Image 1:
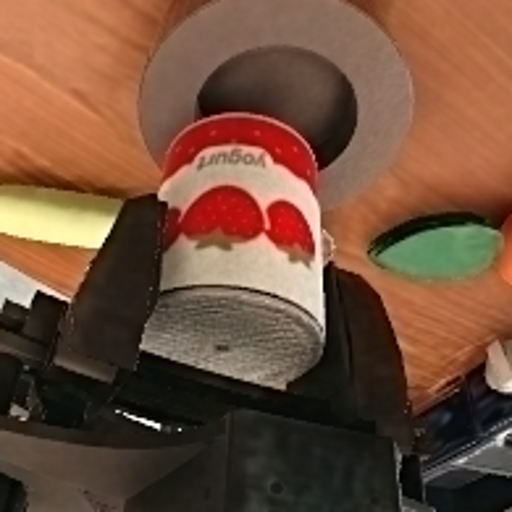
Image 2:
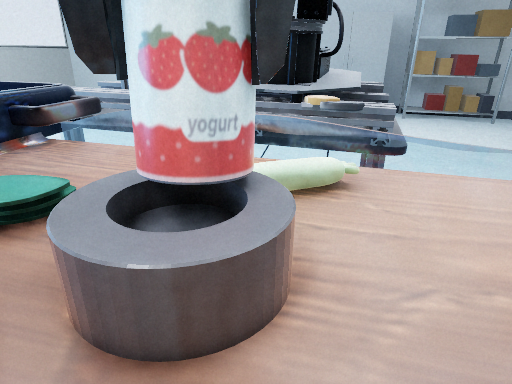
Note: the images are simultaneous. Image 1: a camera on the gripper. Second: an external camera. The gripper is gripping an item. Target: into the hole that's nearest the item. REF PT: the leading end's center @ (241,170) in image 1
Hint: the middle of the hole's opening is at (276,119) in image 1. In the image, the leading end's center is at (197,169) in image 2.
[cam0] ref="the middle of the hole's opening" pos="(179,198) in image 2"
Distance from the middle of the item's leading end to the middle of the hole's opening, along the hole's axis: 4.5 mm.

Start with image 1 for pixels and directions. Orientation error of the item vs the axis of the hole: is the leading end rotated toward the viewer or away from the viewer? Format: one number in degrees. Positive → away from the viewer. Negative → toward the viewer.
-4.5
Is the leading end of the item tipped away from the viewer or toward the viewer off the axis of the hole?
toward
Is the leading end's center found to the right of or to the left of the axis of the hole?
left
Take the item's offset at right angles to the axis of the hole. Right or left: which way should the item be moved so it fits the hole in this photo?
right
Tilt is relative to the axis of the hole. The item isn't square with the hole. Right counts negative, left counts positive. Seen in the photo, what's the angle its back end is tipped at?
2.4°
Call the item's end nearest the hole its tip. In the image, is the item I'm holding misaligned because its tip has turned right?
Yes
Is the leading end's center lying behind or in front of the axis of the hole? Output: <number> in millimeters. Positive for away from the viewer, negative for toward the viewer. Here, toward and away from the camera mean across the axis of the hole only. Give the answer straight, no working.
15.1
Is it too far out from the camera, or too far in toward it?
Too far out from the camera, 15.1 mm.
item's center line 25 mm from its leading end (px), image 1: (235,233)
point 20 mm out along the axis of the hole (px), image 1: (279,161)
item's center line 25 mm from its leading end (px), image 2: (194,103)
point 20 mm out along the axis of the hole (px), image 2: (175,142)
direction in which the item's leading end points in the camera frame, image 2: [-0.02, 0.95, 0.30]
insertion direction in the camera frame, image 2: [-0.01, 0.92, 0.39]
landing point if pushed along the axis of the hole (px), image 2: (197,180)
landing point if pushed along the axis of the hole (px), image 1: (241,161)
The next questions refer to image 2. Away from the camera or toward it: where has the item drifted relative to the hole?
Away from it
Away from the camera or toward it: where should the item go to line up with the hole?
Toward it
